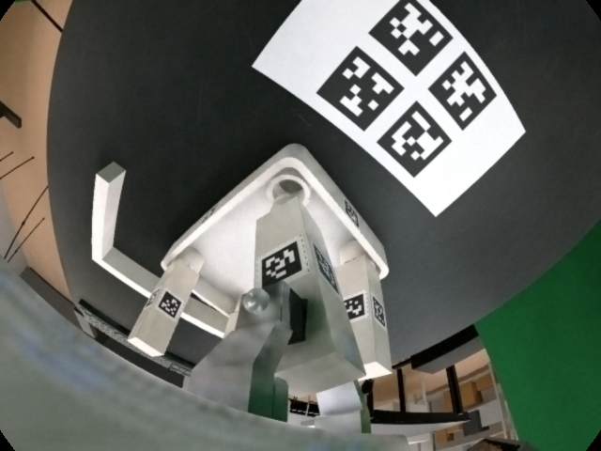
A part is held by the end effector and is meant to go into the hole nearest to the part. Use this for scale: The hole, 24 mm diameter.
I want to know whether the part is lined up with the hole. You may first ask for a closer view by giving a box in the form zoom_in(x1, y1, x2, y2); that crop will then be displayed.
zoom_in(210, 160, 350, 300)
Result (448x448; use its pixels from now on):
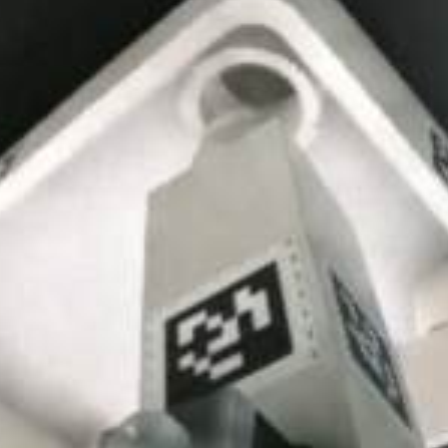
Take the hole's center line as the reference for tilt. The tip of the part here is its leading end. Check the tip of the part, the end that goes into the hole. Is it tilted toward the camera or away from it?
Away from it
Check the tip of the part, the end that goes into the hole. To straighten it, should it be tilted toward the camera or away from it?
Toward the camera
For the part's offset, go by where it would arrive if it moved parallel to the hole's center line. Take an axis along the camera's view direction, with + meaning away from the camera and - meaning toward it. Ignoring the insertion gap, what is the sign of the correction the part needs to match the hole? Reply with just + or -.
-
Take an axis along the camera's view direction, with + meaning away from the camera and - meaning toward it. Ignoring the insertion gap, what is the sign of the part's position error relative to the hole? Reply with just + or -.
+
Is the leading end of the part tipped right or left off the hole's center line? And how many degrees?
left, 11°
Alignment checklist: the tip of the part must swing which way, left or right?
right
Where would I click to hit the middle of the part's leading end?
(242, 147)
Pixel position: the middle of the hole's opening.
(250, 110)
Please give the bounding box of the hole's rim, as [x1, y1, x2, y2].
[199, 64, 302, 153]
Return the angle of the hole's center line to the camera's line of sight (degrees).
31°
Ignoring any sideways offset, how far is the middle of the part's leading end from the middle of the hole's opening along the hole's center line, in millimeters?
10.7 mm
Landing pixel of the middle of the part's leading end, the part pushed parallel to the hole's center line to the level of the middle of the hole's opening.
(249, 123)
